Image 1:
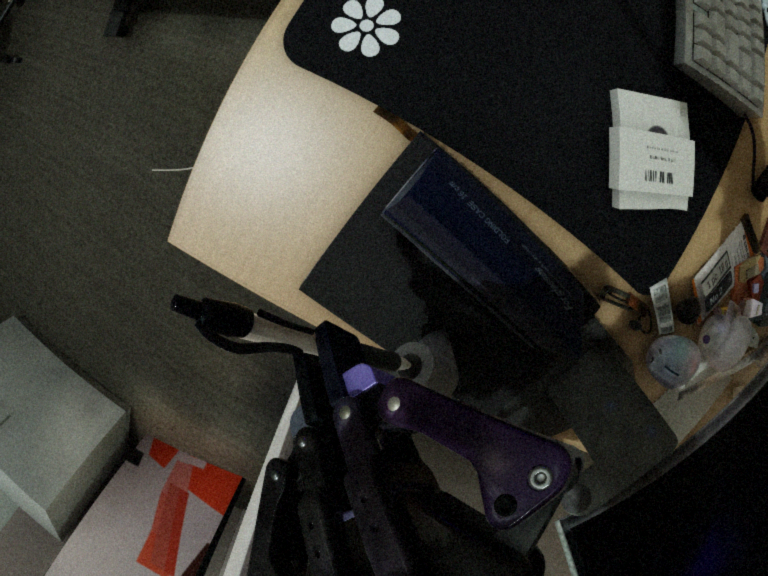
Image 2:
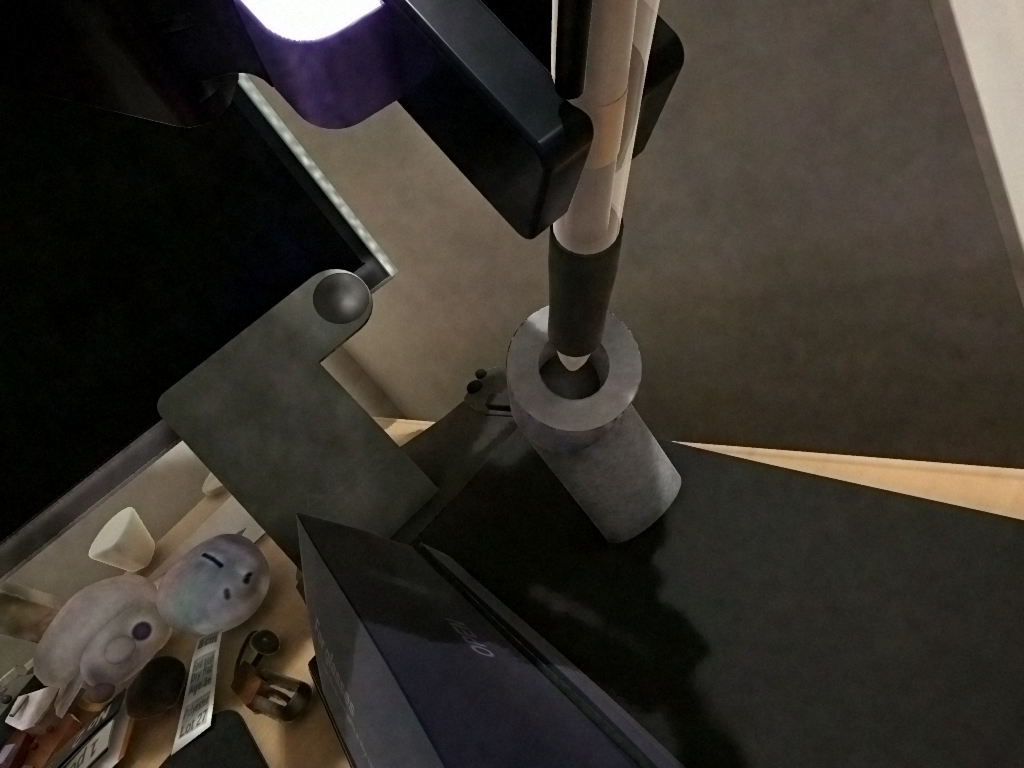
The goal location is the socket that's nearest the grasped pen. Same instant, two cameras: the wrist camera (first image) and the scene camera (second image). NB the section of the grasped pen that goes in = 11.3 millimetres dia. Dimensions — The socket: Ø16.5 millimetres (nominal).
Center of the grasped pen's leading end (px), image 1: (408, 365)
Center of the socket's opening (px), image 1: (409, 366)
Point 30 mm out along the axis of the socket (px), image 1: (381, 354)
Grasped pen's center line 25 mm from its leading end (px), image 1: (385, 360)
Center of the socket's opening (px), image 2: (573, 364)
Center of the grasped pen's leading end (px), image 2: (572, 363)
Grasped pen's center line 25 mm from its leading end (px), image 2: (576, 316)
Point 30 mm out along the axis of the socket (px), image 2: (586, 324)
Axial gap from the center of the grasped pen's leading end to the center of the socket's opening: 2.3 mm
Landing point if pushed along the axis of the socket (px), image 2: (572, 366)
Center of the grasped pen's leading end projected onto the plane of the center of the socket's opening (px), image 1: (410, 366)
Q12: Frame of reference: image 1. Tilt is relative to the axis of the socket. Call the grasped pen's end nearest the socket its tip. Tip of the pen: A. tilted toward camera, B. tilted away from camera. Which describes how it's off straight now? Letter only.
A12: B
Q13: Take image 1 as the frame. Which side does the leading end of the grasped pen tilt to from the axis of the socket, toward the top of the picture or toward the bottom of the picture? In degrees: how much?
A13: 6° up
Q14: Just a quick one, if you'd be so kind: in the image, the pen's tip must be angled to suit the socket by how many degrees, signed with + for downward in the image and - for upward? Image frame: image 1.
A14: +6°
